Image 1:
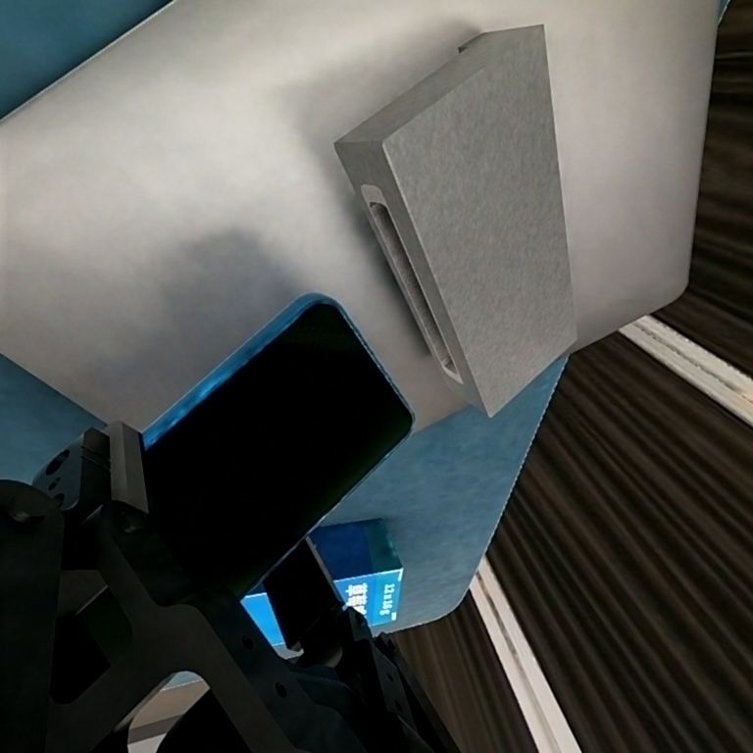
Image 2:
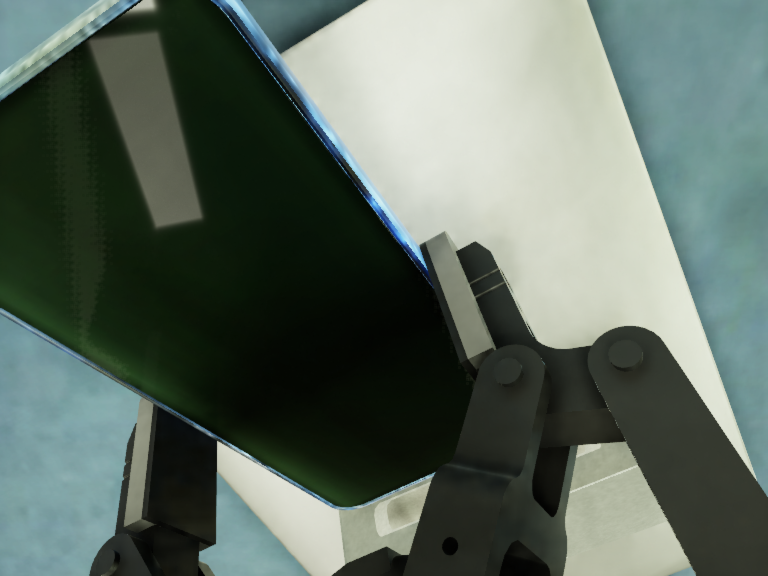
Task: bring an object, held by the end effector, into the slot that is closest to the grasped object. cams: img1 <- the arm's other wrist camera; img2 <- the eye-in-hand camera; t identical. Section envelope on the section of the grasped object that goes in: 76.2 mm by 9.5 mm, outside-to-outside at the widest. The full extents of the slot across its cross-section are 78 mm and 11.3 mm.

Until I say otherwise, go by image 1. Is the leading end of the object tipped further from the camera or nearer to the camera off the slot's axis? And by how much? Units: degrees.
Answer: 0°
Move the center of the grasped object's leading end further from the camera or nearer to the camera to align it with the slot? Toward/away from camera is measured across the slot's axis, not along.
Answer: Nearer
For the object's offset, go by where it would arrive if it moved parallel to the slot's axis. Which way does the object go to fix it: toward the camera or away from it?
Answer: Toward the camera, 2.6 mm.
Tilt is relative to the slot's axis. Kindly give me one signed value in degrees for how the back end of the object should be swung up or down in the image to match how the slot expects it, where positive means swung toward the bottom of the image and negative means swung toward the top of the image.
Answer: -3°
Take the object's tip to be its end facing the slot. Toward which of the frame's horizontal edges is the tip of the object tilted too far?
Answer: Toward the top edge
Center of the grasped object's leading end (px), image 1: [378, 361]
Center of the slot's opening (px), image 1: [420, 302]
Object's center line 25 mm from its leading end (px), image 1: [327, 408]
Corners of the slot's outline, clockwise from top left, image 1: [366, 200], [385, 204], [459, 376], [442, 365]
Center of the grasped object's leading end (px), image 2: [438, 462]
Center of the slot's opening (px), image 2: [480, 478]
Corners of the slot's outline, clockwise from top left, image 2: [385, 502], [574, 423], [587, 450], [390, 530]
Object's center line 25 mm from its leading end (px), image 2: [404, 433]
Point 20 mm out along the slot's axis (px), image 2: [461, 455]
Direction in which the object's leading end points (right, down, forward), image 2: [0.48, 0.56, 0.68]
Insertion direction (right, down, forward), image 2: [0.45, 0.61, 0.66]
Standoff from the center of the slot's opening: 25.4 mm
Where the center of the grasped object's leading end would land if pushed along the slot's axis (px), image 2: [464, 491]
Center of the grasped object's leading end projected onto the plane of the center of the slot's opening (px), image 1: [430, 318]
